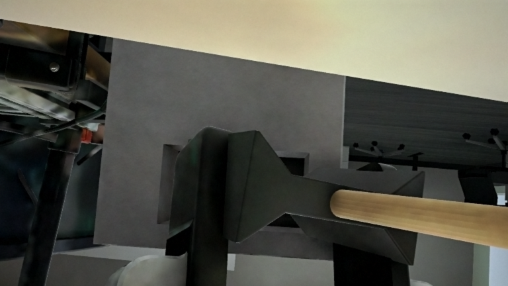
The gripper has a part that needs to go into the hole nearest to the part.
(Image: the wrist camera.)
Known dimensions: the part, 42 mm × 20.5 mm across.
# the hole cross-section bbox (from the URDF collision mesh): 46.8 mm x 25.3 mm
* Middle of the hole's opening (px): (233, 188)
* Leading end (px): (250, 190)
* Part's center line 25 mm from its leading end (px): (294, 196)
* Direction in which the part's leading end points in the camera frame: [-0.42, 0.03, 0.91]
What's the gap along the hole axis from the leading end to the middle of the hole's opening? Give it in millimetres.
Hard to tell from nearly end-on: about 4 to 20 mm. A look from the side would settle it.
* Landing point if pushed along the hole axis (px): (253, 190)
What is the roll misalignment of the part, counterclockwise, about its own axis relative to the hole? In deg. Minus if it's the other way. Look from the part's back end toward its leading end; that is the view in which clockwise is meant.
-7
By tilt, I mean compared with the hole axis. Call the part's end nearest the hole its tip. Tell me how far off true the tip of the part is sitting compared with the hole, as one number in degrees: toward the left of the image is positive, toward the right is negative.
27°
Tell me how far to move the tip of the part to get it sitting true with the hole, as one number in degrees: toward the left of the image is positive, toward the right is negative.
-27°
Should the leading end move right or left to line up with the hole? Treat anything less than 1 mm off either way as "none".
Left
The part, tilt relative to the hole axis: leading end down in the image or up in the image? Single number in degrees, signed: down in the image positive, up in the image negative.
-4
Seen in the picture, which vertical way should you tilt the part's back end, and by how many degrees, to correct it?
Up, 4°
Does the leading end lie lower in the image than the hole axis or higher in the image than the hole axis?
Lower
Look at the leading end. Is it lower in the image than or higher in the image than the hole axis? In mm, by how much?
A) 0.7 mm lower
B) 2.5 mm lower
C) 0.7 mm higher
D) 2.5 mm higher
A
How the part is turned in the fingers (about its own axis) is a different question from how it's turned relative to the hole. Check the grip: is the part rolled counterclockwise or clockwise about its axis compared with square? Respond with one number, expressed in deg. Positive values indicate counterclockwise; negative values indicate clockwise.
-1
